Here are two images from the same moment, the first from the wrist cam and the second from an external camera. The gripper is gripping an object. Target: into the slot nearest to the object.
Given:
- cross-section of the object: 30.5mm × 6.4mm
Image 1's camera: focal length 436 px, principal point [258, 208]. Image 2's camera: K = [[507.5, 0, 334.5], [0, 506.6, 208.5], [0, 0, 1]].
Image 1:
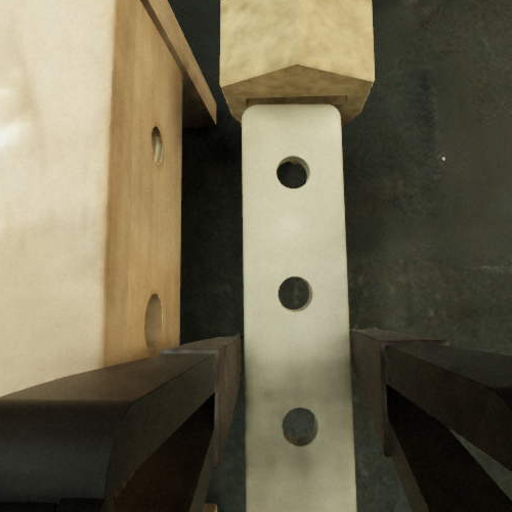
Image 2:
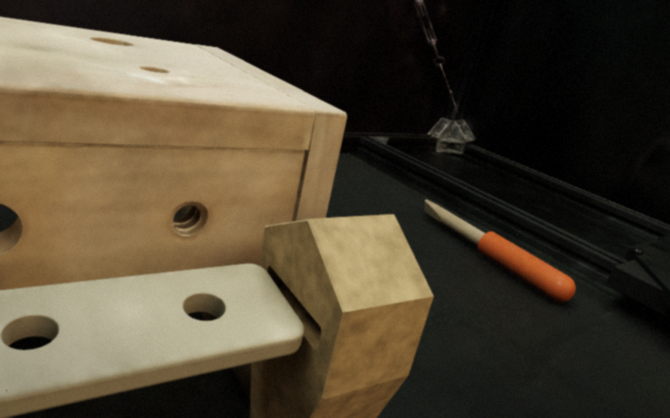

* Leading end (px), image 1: [290, 106]
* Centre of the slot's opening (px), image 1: [295, 101]
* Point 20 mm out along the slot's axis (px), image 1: [296, 164]
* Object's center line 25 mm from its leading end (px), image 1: [292, 185]
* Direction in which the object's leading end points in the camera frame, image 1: [-0.01, -0.99, 0.14]
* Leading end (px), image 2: [283, 303]
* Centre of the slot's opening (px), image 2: [290, 304]
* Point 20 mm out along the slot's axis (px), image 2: [217, 316]
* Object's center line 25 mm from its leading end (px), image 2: [189, 318]
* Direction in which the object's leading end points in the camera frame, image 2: [0.83, -0.04, 0.56]
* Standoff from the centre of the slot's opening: 1.4 mm
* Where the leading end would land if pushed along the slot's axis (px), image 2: [287, 303]
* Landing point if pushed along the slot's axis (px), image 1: [290, 101]
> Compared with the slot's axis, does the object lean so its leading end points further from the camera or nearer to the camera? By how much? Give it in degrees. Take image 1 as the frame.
0 degrees
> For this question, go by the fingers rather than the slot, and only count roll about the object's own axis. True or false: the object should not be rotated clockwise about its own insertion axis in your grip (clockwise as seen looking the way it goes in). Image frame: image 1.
True
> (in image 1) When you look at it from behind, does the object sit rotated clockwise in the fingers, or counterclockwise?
clockwise
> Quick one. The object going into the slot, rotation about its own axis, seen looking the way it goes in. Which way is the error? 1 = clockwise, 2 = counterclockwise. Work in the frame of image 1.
1
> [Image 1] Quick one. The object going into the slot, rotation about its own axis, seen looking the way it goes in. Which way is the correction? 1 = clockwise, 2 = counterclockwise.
2
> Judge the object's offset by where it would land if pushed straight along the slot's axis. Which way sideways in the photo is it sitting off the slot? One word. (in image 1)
left
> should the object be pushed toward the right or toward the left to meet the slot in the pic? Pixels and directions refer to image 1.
toward the right
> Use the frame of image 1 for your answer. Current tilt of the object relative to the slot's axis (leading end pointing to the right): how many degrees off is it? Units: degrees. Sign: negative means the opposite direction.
-1
